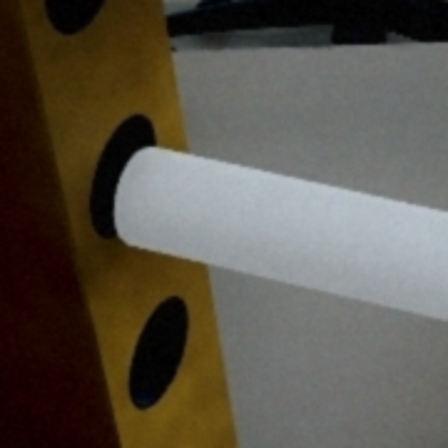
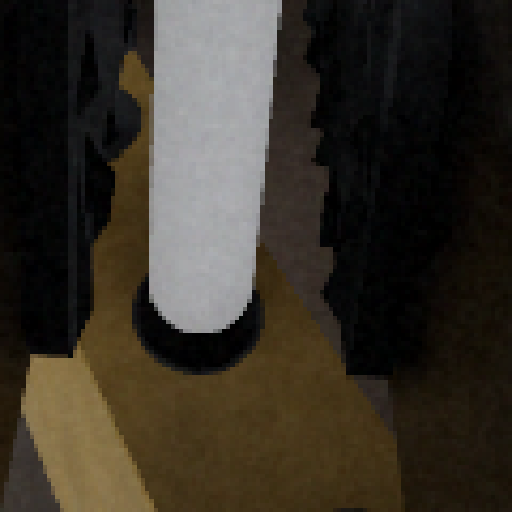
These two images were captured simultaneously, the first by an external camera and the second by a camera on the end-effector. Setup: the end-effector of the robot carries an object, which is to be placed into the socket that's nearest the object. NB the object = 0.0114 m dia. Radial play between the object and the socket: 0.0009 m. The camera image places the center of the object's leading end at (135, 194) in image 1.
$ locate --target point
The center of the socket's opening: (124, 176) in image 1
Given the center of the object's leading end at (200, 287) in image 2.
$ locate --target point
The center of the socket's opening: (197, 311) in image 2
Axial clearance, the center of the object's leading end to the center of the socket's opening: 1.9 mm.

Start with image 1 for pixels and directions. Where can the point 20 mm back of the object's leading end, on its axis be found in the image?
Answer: (295, 231)
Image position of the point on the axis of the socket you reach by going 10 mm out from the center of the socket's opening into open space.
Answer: (201, 200)
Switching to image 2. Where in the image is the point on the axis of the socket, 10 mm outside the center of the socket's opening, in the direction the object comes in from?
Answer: (201, 249)
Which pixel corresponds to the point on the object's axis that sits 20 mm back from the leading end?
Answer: (207, 167)
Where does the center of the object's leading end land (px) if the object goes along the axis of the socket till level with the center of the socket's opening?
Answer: (199, 298)
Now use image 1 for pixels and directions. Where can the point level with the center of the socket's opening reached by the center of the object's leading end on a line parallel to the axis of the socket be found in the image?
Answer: (121, 190)
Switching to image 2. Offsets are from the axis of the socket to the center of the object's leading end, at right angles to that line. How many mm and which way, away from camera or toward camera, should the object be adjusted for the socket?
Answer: 1.6 mm toward the camera.
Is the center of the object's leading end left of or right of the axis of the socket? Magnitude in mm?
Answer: 0.1 mm right
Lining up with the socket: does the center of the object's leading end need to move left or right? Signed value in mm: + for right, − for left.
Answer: -0.1
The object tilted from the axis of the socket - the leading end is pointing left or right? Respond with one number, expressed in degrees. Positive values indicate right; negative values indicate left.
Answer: 0
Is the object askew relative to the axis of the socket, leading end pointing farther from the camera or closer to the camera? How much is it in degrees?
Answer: 4 degrees farther
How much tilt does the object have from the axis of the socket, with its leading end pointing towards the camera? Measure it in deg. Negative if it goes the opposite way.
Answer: -4
